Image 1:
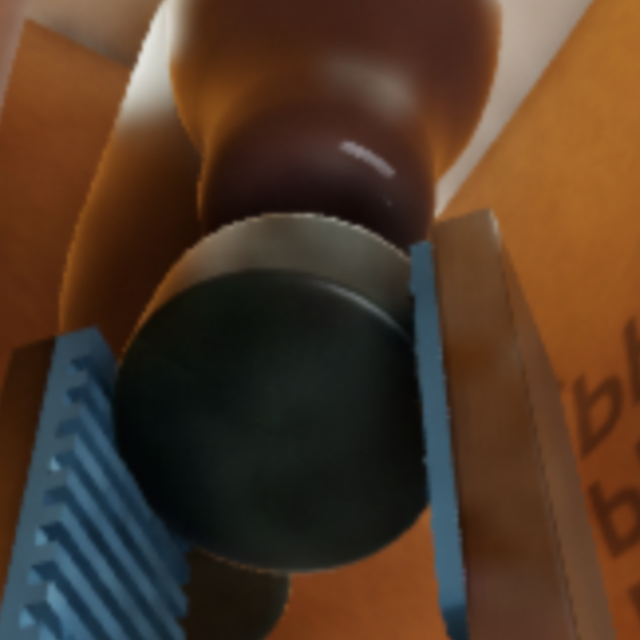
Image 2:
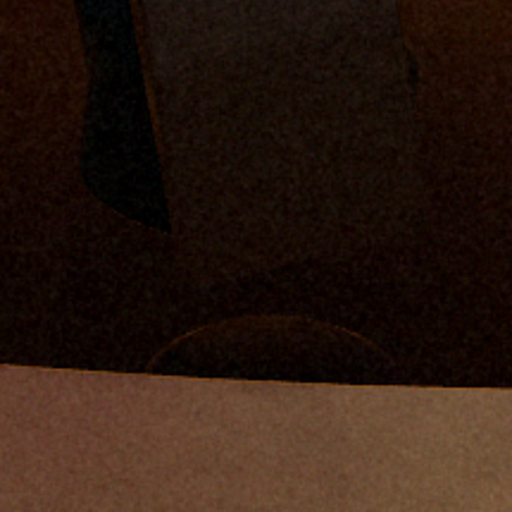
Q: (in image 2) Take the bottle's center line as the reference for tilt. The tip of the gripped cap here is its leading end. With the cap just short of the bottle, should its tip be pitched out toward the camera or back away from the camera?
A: Back away from the camera
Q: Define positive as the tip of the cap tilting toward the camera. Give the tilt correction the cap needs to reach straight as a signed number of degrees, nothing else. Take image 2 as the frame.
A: -4
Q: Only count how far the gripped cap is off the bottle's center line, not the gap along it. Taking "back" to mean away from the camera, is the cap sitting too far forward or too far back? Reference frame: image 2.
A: too far back
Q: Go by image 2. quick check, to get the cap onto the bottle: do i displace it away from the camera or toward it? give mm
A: toward the camera, 1 mm
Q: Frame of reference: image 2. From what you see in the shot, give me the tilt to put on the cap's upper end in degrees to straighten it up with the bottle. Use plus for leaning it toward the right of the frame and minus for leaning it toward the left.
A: -7°
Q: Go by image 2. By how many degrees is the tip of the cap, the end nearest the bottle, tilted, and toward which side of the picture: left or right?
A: 7° to the left
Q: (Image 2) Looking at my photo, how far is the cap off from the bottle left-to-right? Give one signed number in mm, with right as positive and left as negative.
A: -3 mm
